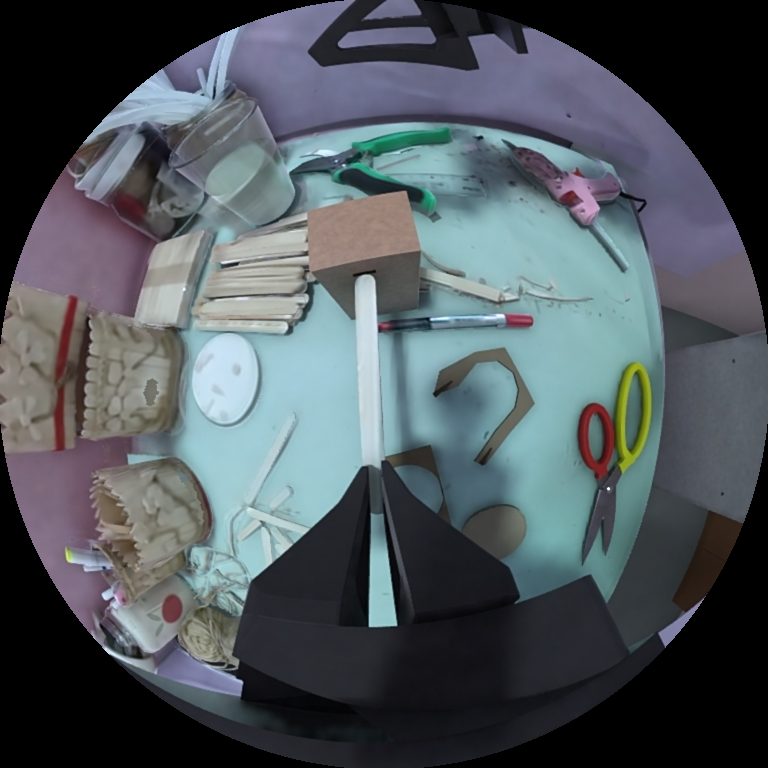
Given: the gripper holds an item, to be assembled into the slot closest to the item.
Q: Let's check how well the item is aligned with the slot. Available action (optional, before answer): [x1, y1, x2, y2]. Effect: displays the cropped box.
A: [320, 240, 420, 340]
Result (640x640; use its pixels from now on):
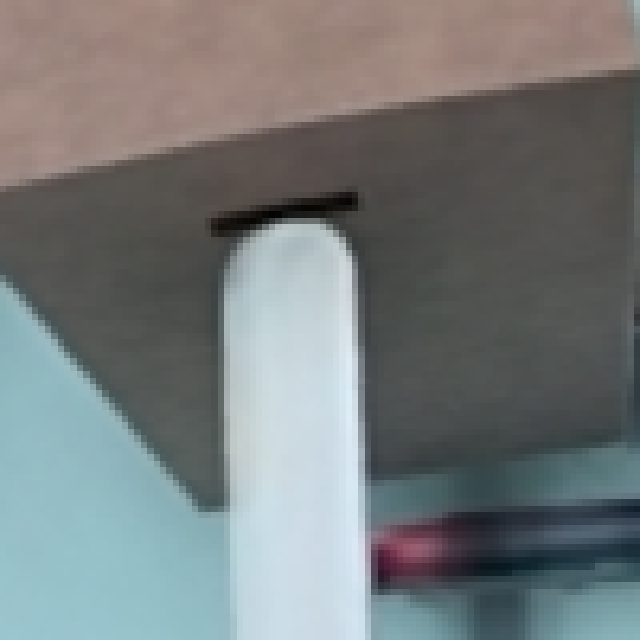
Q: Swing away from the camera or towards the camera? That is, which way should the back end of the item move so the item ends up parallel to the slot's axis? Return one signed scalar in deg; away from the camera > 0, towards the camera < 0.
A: 5
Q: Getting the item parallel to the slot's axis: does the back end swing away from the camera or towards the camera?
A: Away
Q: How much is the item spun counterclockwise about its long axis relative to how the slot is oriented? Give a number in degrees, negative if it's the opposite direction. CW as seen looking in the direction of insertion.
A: 6
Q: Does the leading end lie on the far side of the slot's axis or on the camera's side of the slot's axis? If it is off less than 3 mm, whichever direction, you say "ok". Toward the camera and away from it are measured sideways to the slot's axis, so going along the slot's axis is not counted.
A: ok
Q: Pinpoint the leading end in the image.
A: (286, 226)
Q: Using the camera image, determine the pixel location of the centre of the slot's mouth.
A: (283, 213)
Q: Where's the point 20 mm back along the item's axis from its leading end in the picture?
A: (295, 459)
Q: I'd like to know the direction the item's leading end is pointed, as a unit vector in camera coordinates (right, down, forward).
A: [-0.06, -0.99, 0.13]
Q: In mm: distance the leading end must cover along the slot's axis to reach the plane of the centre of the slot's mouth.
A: 1.1 mm
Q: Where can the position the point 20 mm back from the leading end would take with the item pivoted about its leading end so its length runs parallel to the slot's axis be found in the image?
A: (320, 464)
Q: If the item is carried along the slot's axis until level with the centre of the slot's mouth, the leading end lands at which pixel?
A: (285, 215)
